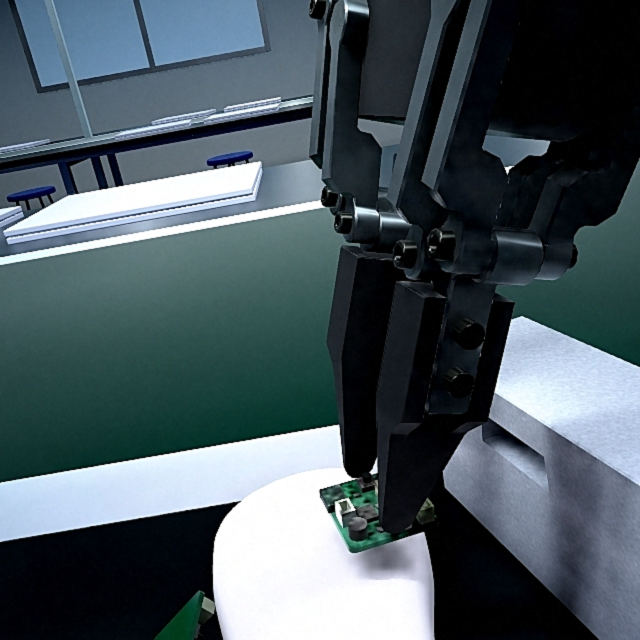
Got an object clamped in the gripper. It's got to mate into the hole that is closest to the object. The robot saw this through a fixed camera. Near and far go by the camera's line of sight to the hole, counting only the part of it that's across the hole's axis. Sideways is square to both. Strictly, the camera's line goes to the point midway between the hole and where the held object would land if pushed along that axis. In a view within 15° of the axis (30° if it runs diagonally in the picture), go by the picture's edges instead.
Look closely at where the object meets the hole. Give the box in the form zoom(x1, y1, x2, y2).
zoom(290, 250, 640, 600)
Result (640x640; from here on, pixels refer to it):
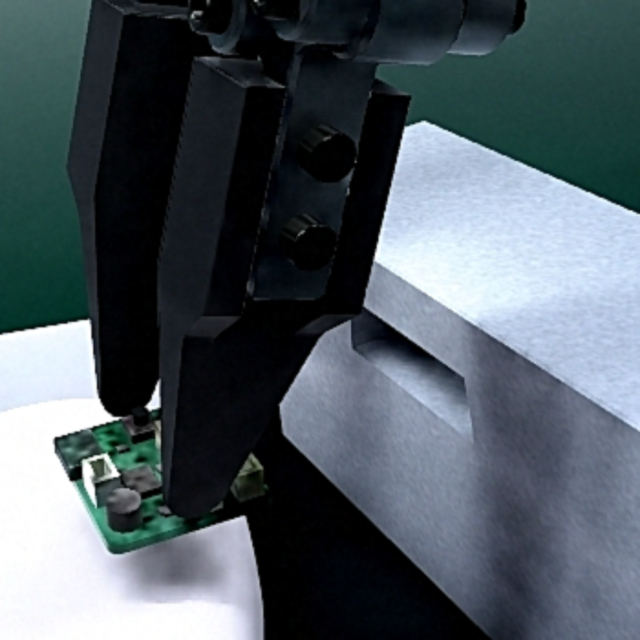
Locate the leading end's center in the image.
(233, 435)
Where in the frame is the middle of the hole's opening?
(406, 364)
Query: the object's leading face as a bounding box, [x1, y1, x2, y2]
[198, 378, 275, 500]
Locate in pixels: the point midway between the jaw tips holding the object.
(152, 463)
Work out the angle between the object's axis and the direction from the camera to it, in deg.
70.8°
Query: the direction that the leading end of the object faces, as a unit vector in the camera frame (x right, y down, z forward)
[0.95, -0.20, 0.25]
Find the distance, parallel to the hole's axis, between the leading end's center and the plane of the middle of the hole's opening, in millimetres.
28.9 mm
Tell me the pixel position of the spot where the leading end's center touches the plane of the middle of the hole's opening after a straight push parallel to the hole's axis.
(407, 365)
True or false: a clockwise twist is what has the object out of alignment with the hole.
True
